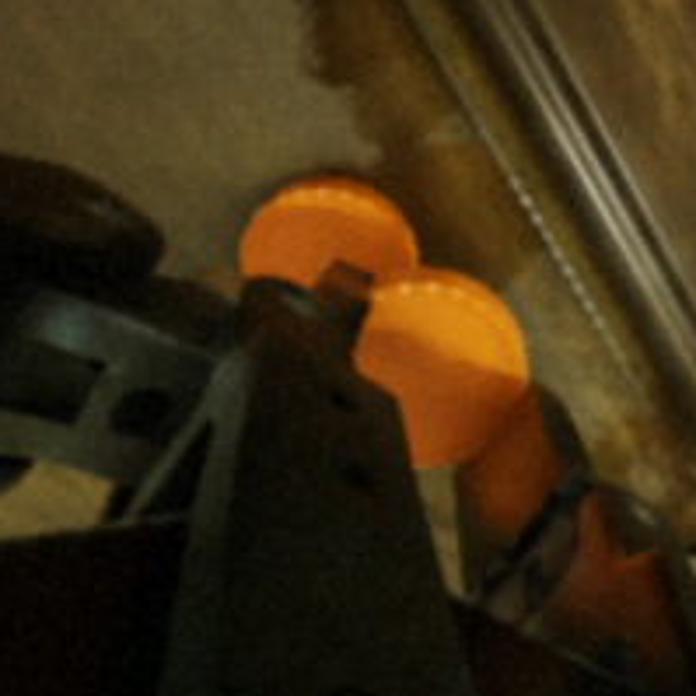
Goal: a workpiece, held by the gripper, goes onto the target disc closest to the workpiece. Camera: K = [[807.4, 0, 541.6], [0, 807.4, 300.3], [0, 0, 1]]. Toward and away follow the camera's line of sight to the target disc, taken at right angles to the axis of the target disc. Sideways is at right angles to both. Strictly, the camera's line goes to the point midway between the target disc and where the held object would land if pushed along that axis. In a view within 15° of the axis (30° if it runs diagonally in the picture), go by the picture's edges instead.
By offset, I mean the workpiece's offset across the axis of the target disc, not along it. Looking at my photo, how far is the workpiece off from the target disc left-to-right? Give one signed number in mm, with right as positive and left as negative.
+21 mm
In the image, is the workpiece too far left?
No
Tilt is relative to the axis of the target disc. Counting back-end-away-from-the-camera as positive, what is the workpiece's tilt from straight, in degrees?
-5 degrees
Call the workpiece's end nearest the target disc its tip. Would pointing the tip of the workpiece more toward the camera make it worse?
No
